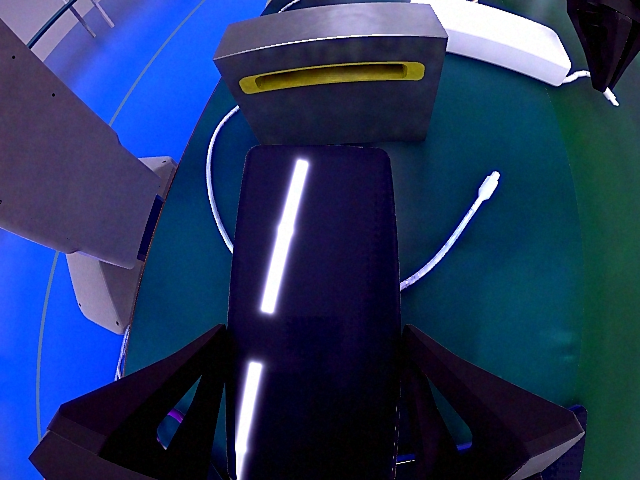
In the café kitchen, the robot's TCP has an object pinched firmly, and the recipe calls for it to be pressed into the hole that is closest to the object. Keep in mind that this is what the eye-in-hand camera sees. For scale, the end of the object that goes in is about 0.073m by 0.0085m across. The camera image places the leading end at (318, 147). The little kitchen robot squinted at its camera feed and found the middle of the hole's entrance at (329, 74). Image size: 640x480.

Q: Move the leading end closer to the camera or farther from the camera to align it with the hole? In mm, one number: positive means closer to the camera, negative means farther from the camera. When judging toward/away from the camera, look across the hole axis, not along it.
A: +29.1
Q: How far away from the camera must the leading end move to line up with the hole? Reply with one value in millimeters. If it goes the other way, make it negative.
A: -29.1
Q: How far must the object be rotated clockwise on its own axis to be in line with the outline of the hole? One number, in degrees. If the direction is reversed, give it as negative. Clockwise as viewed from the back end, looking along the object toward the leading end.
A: -10
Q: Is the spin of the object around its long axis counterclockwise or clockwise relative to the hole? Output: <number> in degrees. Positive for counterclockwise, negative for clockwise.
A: -10
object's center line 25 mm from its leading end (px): (317, 190)
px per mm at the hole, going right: 2.1
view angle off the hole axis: 39°
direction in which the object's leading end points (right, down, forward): [0.02, -0.95, 0.30]
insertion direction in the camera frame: [0.02, -0.95, 0.30]
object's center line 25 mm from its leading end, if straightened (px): (317, 190)
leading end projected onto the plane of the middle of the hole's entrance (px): (319, 113)
